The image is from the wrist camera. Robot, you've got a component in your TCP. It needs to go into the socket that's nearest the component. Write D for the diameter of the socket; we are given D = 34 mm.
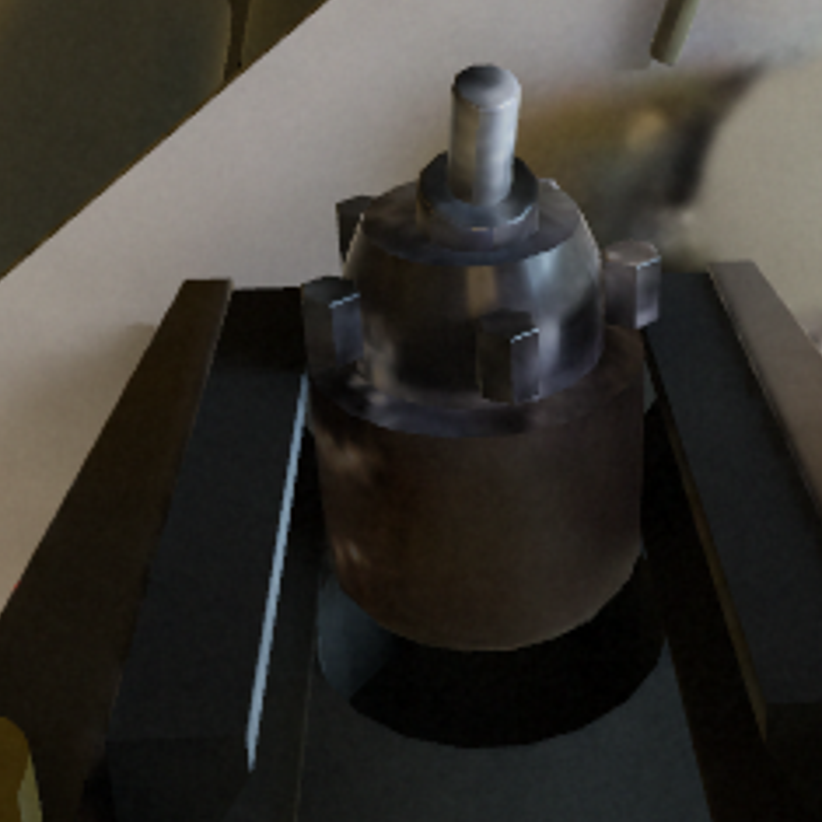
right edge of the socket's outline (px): [668, 603]
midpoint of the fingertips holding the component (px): [476, 382]
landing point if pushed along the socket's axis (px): [488, 613]
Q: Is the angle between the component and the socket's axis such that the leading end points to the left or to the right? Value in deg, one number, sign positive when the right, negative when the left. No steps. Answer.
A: 0
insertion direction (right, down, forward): [0.01, 0.79, 0.62]
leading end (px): [485, 560]
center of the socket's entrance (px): [490, 613]
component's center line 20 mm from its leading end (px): [477, 377]
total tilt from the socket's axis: 4°
